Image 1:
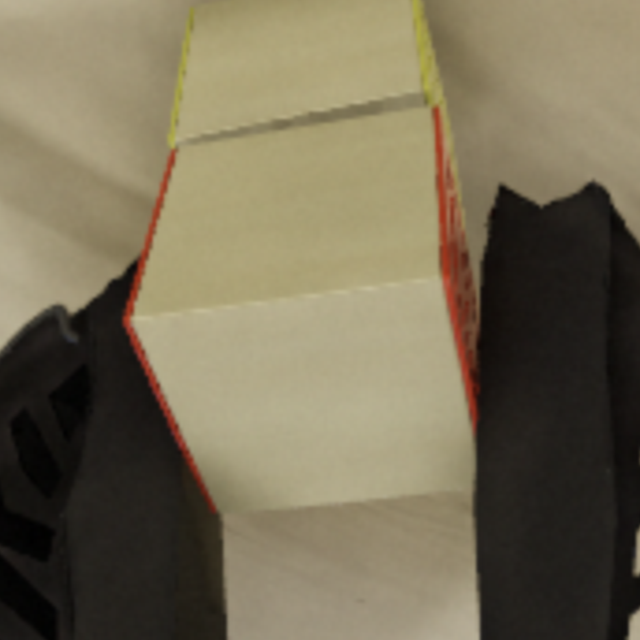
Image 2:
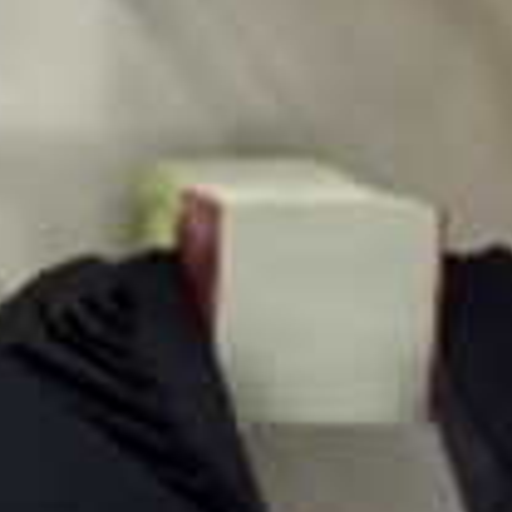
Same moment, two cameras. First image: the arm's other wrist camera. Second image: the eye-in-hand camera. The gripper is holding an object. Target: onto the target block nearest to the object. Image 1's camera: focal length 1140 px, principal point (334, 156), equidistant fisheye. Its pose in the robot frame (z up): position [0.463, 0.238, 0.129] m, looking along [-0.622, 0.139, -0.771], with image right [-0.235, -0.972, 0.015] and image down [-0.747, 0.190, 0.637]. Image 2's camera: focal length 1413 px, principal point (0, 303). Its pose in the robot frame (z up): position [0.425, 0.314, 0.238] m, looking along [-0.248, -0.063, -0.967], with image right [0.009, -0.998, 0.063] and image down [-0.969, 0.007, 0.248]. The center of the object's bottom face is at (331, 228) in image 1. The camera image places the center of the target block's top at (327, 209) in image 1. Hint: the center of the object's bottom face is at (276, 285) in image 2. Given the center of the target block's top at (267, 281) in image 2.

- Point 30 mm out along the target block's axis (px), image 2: (322, 334)

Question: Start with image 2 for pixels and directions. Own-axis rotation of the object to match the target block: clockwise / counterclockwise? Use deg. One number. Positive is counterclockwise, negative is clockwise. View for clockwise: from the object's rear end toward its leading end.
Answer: 1
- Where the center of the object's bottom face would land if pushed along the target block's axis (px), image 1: (331, 206)

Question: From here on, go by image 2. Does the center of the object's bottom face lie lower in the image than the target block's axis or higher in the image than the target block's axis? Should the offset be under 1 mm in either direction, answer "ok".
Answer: ok
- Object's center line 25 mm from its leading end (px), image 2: (318, 310)
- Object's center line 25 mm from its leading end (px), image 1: (319, 382)
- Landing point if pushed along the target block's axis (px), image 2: (270, 279)

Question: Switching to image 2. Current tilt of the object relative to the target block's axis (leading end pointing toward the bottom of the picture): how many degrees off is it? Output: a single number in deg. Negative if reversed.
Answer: 6

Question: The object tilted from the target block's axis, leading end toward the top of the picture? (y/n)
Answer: No
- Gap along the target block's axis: 3.8 mm
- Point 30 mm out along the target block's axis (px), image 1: (330, 411)
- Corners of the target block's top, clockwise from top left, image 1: (165, 141), (430, 87), (472, 270), (240, 311)
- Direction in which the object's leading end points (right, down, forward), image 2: [-0.03, -0.14, 0.99]

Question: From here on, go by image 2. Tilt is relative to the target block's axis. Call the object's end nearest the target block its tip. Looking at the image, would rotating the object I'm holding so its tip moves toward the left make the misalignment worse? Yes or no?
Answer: No

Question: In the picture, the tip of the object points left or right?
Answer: right
